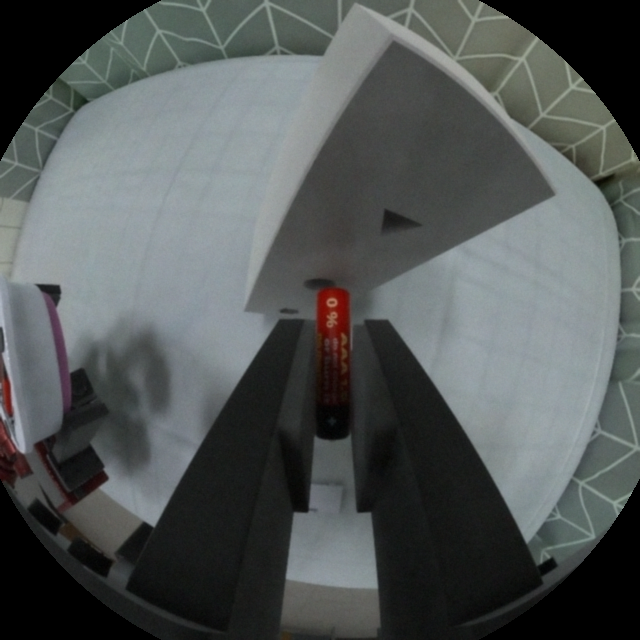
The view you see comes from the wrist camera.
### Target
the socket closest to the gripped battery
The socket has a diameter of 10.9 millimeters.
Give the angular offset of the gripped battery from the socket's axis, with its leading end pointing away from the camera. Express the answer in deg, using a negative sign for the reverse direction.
1
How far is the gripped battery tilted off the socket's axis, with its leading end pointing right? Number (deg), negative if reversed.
-1
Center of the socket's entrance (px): (320, 285)
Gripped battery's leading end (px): (333, 291)
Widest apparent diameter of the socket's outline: 35 px
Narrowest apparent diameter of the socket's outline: 12 px
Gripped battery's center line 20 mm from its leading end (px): (333, 357)
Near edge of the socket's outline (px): (319, 278)
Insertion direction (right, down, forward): [0.03, -0.98, 0.22]
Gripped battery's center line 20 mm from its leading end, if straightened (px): (331, 357)
